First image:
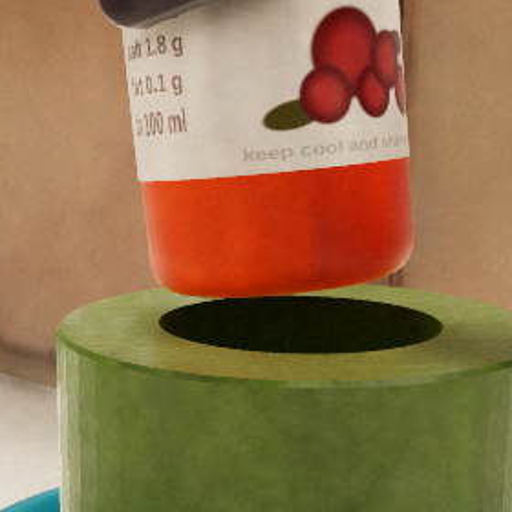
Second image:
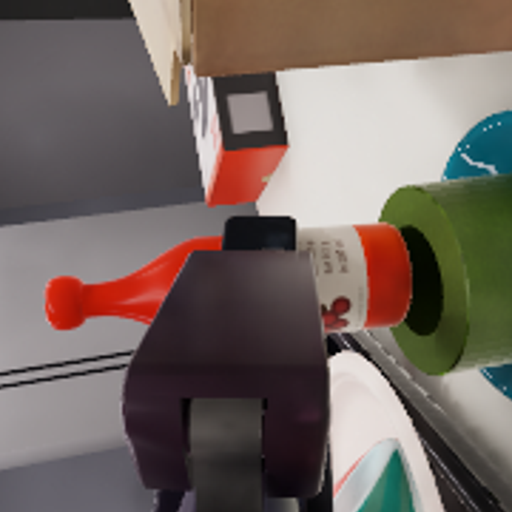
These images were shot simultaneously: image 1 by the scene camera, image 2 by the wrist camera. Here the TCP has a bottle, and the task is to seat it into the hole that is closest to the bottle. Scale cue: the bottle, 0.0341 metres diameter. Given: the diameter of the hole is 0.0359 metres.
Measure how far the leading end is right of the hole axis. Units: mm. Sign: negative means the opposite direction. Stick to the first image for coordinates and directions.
-2.3
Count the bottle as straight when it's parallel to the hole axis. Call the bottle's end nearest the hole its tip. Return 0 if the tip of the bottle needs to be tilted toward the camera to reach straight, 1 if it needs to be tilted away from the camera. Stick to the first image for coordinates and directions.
1
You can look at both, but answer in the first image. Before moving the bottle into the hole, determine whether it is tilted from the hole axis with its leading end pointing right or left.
right
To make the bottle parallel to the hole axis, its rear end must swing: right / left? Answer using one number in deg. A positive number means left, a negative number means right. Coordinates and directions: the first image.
-6.0
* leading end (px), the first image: (283, 281)
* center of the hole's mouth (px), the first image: (300, 321)
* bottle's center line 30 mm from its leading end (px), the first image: (262, 41)
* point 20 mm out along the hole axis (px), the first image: (303, 162)
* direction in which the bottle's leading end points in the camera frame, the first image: [0.09, 0.98, 0.18]
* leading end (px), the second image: (396, 273)
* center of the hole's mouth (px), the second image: (413, 281)
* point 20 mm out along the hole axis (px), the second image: (354, 290)
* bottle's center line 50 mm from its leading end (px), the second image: (242, 287)
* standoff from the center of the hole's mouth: 4.7 mm
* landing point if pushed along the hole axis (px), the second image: (409, 271)
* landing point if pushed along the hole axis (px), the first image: (283, 316)
